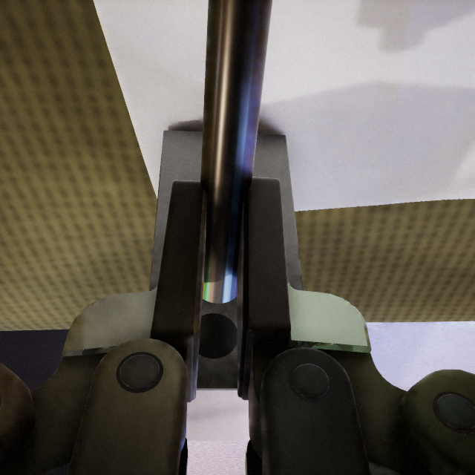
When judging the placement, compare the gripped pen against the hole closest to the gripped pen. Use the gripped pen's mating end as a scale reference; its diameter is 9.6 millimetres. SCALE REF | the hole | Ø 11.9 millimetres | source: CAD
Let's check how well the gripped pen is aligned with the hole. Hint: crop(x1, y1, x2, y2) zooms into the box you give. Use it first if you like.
crop(80, 140, 320, 380)
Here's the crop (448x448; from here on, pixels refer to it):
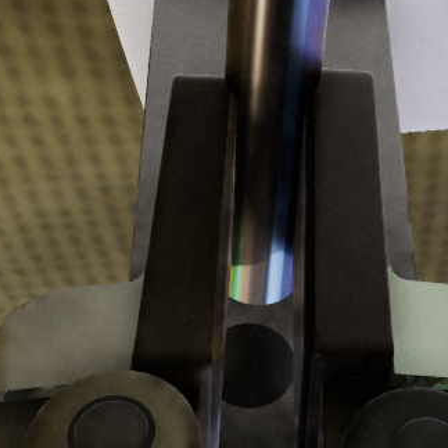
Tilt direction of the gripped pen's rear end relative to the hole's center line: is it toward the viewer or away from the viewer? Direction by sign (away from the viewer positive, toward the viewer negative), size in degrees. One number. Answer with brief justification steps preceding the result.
If it were straight, the gripped pen would be seen about 31° from end-on
It's seen about 46° from end-on
Its rear end leans 46 - 31 = 15° away from the viewer, so its leading end points toward the viewer
Answer: 15
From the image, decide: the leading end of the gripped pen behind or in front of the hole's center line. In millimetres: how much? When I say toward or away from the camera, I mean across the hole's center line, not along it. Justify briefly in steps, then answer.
Leading end at [256, 280], hole at [249, 364]
Gap along the axis ≈ 15.3 mm
Pushed straight in, it lands at [251, 339]
Its miss has a component of 24.7 px away from the viewer
Scale that way ≈ 6.98 px/mm
Offset = 24.7 / 6.98 = 3.5 mm
Answer: behind, 3.5 mm
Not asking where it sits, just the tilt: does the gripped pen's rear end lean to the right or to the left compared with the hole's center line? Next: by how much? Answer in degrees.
0 degrees
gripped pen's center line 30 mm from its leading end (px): [273, 64]
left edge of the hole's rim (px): [202, 361]
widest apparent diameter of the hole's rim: 93 px
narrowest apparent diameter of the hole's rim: 84 px
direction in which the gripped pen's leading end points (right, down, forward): [-0.08, 0.78, 0.62]
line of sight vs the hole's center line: 26 degrees
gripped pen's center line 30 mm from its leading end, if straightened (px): [269, 116]
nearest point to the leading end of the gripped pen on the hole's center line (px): [253, 306]
